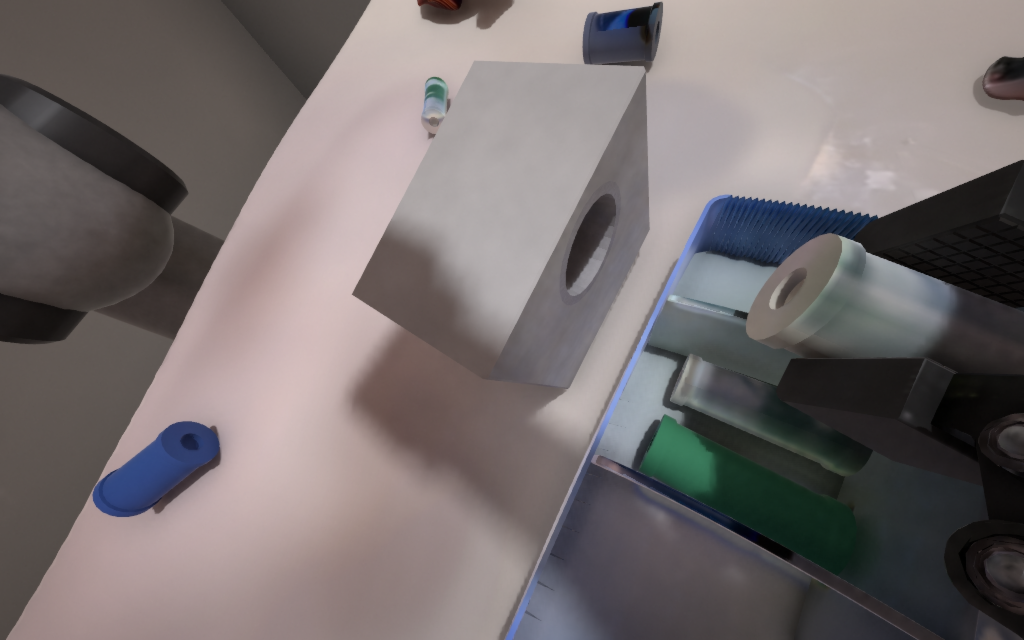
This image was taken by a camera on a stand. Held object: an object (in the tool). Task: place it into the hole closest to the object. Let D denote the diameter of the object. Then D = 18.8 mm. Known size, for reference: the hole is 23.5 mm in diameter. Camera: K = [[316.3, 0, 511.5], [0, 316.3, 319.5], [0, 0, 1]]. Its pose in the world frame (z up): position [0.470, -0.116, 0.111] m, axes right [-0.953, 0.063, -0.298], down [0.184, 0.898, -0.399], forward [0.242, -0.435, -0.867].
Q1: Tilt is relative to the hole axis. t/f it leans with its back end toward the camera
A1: false

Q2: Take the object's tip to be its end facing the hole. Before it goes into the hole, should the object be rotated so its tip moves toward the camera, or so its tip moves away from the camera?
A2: It should be rotated so its tip moves away from the camera.

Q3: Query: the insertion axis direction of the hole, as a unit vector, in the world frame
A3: [0.79, -0.61, 0.00]

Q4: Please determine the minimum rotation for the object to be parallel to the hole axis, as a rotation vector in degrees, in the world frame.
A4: [9, 11, -1]

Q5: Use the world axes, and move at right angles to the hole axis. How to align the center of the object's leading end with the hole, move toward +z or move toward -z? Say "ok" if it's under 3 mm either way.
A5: -z

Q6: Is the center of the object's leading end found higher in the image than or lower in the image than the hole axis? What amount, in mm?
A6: higher, 3 mm

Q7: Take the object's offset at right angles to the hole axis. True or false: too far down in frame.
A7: False

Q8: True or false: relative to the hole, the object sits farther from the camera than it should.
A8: False

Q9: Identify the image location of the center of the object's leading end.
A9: (787, 288)

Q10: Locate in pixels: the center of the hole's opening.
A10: (592, 247)

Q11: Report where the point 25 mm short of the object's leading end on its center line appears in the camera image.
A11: (968, 365)

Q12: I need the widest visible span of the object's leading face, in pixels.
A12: 135 px

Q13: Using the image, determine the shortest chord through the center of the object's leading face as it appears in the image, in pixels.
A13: 50 px

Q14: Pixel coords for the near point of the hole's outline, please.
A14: (572, 243)

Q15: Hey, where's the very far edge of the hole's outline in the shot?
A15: (606, 251)

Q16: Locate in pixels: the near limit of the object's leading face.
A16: (817, 297)

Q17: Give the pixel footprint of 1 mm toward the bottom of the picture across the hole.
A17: 4.5

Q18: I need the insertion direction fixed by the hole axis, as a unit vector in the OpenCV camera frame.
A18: [-0.79, -0.40, 0.46]

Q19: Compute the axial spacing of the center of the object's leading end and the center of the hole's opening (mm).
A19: 35 mm
